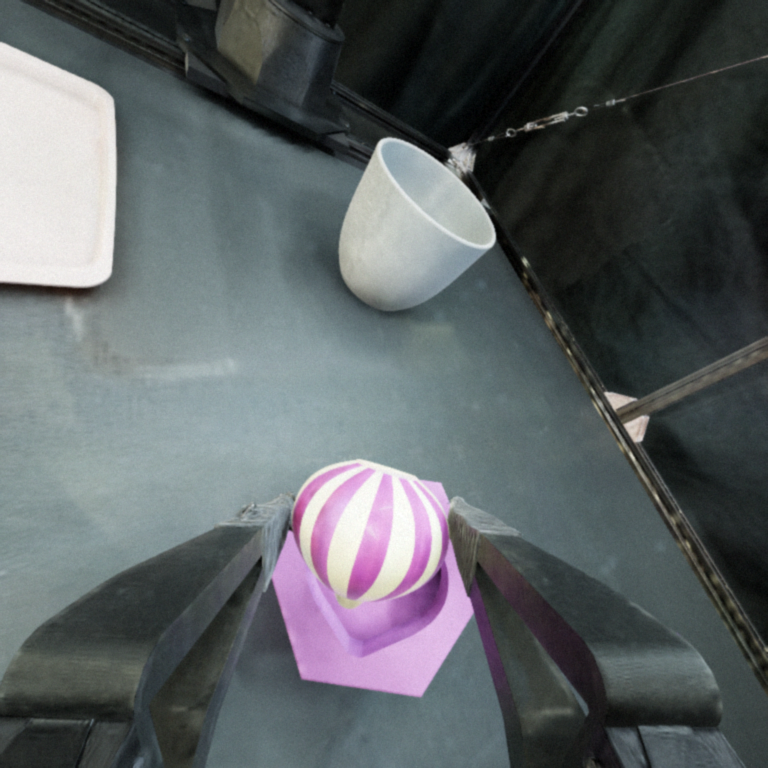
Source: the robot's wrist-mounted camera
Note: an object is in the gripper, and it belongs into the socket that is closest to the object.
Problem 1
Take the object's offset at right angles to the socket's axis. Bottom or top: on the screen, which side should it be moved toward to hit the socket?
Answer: bottom
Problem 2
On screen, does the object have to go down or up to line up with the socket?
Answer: Down
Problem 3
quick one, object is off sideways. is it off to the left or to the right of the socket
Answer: to the left
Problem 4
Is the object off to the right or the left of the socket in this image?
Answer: The left
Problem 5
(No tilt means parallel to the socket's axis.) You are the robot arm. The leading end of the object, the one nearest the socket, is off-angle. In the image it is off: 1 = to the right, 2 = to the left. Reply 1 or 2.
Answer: 2
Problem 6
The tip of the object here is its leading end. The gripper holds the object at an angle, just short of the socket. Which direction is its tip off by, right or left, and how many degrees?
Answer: Left, 2 degrees
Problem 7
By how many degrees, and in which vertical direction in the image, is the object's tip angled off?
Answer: 11° up
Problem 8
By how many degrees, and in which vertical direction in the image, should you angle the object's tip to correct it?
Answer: 11° down
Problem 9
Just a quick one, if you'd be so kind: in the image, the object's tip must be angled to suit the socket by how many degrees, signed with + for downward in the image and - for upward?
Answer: +11°
